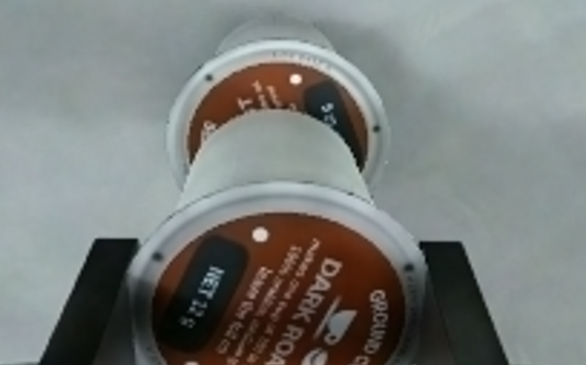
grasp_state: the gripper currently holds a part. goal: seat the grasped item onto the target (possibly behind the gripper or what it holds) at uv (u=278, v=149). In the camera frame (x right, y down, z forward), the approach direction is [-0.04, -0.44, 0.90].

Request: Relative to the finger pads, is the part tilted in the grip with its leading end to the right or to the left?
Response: Left
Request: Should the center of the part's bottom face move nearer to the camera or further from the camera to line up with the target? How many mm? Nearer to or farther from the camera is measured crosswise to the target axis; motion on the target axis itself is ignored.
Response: Nearer, 6 mm
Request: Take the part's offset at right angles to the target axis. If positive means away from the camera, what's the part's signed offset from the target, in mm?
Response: +6 mm
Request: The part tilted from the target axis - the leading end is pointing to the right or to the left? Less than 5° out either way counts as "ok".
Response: ok
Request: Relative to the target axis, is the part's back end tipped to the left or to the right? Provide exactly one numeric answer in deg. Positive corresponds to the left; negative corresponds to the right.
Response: -0.5
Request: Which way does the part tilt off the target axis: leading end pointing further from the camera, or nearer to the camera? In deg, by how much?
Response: Further, 0.4°
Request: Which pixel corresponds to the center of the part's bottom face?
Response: (274, 184)
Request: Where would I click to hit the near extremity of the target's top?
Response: (276, 56)
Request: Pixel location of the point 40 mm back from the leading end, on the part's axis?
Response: (278, 301)
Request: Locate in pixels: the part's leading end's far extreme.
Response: (276, 254)
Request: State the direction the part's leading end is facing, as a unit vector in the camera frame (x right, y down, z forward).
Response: [-0.05, -0.43, 0.90]
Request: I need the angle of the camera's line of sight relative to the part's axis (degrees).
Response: 29.2°
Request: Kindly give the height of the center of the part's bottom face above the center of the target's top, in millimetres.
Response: 5 mm
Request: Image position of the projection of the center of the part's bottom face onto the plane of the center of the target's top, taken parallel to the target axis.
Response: (273, 173)
